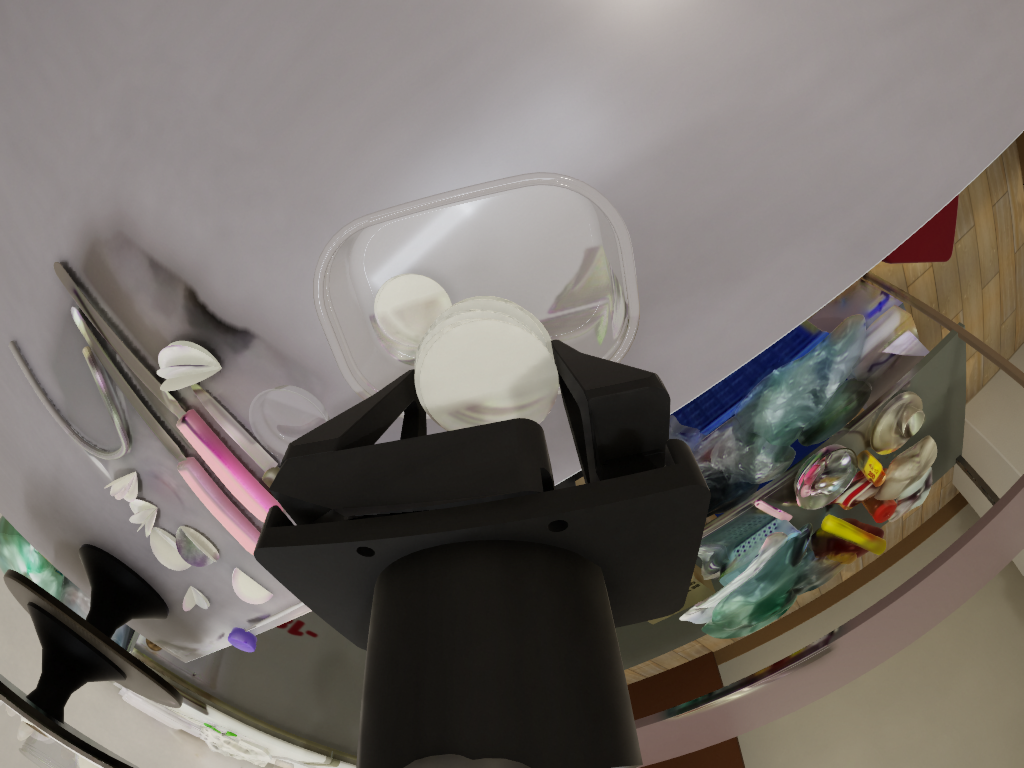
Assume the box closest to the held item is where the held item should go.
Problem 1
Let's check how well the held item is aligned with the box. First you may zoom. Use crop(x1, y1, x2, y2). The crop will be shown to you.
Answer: crop(180, 0, 730, 550)
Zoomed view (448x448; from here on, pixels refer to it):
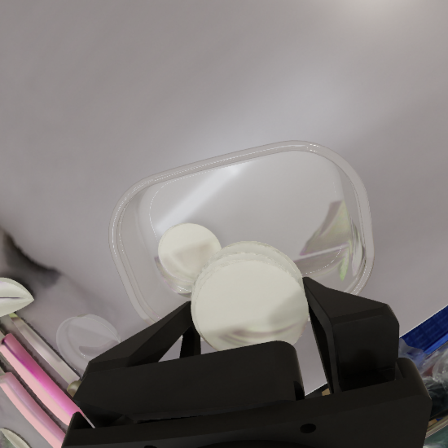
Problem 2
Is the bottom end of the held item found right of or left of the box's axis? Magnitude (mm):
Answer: right, 8.2 mm
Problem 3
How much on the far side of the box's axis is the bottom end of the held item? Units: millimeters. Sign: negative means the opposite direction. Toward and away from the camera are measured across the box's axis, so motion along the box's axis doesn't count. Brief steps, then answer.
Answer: Leading end at (250, 286), box at (239, 252)
Gap along the axis ≈ 3.6 mm
Pushed straight in, it lands at (250, 283)
Its miss has a component of 29.7 px away from the camera
Scale that way ≈ 1.73 px/mm
Offset = 29.7 / 1.73 = 17.2 mm
Answer: 17.2
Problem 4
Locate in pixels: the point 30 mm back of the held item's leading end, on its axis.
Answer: (248, 312)
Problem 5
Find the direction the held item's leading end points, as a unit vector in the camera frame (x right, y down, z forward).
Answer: [-0.02, -0.46, 0.89]
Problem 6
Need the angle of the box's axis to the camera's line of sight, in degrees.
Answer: 22°
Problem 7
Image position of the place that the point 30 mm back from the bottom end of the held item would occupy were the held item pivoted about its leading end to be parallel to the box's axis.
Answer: (248, 316)
